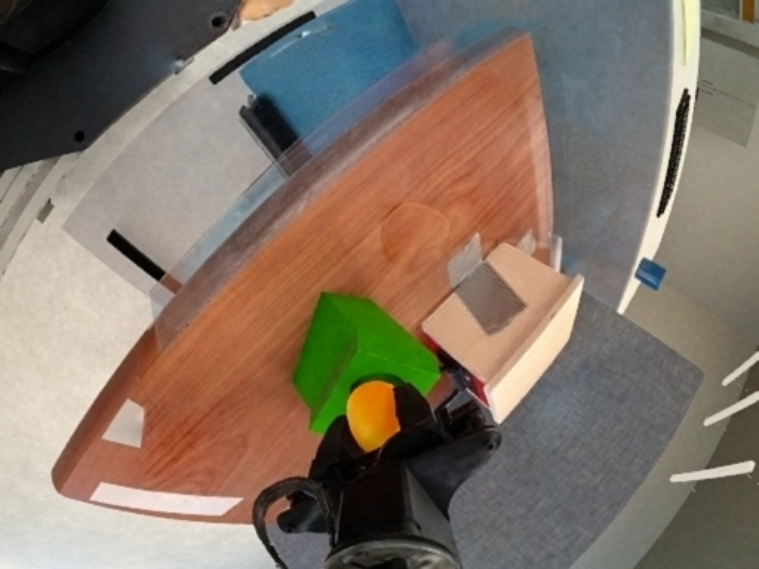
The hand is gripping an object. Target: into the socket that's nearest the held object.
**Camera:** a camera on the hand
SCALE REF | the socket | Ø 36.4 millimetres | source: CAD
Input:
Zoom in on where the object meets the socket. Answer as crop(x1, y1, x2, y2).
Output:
crop(260, 350, 440, 530)
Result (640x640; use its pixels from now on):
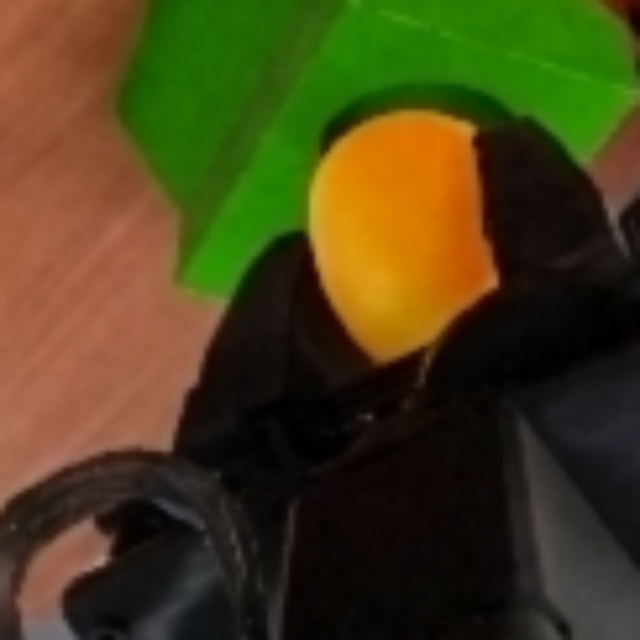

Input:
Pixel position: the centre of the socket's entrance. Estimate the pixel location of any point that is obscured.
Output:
[421, 155]

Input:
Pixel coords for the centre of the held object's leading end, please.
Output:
[414, 205]

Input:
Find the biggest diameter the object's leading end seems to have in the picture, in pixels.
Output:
208

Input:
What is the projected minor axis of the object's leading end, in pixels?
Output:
183

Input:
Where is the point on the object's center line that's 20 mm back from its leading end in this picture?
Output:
[414, 259]

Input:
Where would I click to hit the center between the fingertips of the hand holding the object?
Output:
[422, 237]

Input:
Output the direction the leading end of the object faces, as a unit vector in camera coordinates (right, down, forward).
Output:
[0.00, -0.06, 1.00]

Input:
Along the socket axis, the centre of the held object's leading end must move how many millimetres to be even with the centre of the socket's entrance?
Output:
11.1 mm

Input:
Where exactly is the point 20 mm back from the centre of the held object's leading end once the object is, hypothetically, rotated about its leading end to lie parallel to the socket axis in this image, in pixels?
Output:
[423, 301]

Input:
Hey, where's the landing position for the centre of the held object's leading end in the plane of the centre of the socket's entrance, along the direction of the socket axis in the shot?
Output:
[410, 157]

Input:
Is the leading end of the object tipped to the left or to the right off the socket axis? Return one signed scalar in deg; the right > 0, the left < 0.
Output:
2

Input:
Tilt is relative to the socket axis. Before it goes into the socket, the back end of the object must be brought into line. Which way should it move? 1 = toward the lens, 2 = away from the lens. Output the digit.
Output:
2

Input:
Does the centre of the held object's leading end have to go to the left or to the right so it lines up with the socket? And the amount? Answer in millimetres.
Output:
1.8 mm right
